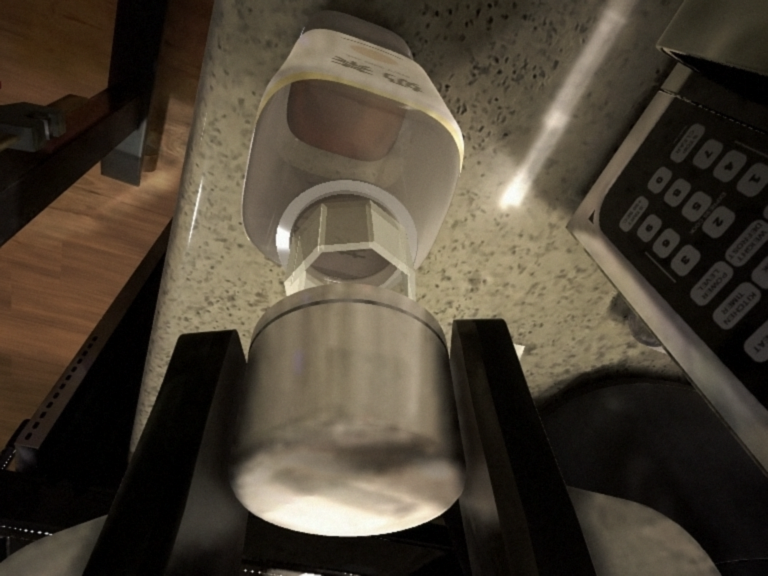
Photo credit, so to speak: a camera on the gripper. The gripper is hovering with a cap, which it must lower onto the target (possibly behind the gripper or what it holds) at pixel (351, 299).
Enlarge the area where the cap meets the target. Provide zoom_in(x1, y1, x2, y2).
zoom_in(110, 110, 540, 540)
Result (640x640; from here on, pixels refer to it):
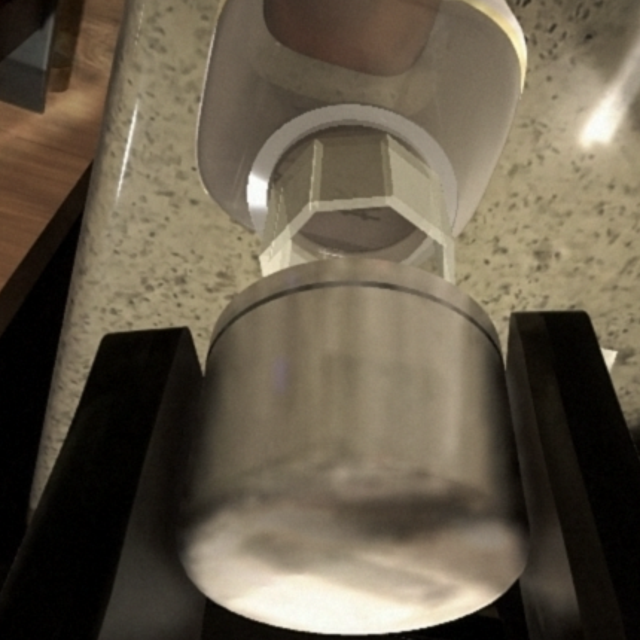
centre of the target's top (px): (359, 282)
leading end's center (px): (357, 361)
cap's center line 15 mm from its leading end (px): (355, 488)
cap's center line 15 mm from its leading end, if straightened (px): (357, 472)
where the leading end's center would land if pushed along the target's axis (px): (356, 266)

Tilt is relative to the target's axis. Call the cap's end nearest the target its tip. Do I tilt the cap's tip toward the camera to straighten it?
No.

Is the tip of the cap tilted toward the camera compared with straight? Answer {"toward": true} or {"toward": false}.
{"toward": true}

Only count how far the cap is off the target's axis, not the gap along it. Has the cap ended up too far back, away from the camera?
No

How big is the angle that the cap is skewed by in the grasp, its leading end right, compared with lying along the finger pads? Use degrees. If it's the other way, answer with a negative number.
+1

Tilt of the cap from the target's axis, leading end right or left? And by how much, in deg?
1° right

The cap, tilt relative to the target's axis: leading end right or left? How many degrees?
1° right
